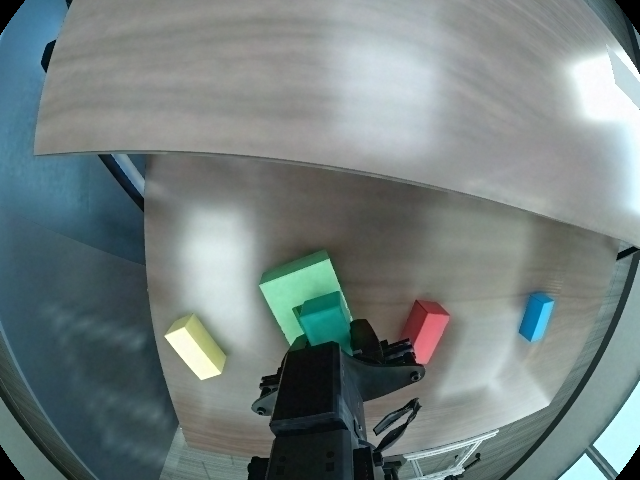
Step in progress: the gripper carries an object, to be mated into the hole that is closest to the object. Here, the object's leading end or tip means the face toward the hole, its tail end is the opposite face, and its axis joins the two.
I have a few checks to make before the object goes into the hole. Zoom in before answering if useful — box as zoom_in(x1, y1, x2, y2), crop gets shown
zoom_in(260, 250, 420, 410)
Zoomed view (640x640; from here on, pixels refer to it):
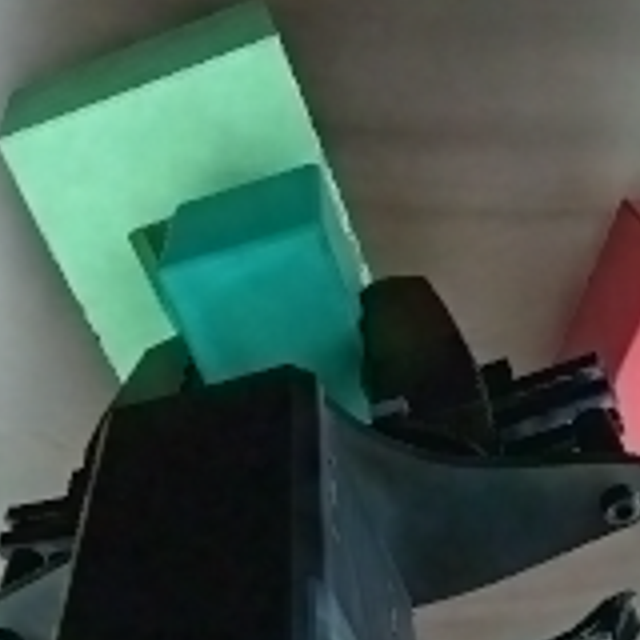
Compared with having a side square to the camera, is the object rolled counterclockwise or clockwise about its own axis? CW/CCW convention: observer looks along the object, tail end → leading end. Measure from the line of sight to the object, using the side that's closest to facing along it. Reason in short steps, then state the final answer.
Across its leading end, its midline runs from [228, 334] to [367, 293]
Square to the camera, that would run from [223, 313] to [371, 315]
So it's rolled about 20° counterclockwise
Answer: counterclockwise
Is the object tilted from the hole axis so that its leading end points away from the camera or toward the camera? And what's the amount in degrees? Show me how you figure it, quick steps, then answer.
Leading end at [297, 314]
10 mm back along its center line: [296, 340]
If it were straight, that would be at [304, 343]
The difference has a component of 4.2 px toward the camera
At about 4.21 px/mm, that's 4.2 / 4.21 = 1.0 mm
Its tail end leans asin(1.0 / 10) = 6° that way, so its leading end points away from the camera
Answer: away, 6°
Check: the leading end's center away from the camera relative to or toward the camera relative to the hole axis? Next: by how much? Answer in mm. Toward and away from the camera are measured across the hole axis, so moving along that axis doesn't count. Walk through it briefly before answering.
Leading end at [297, 314], hole at [246, 323]
Gap along the axis ≈ 16.6 mm
Pushed straight in, it lands at [286, 272]
Its miss has a component of 42.1 px toward the camera
Scale that way ≈ 3.87 px/mm
Offset = 42.1 / 3.87 = 10.9 mm
Answer: toward, 10.9 mm
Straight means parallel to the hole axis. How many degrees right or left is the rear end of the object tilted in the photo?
7° left.
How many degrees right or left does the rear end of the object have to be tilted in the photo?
7° right.
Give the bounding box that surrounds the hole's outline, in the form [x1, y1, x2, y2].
[125, 182, 354, 442]
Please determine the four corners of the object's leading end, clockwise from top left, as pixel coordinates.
[173, 203], [318, 157], [410, 412], [278, 449]
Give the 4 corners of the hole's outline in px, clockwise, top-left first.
[125, 232], [263, 182], [354, 400], [231, 442]
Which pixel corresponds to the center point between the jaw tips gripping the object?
[296, 338]
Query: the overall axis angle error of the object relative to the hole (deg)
9°
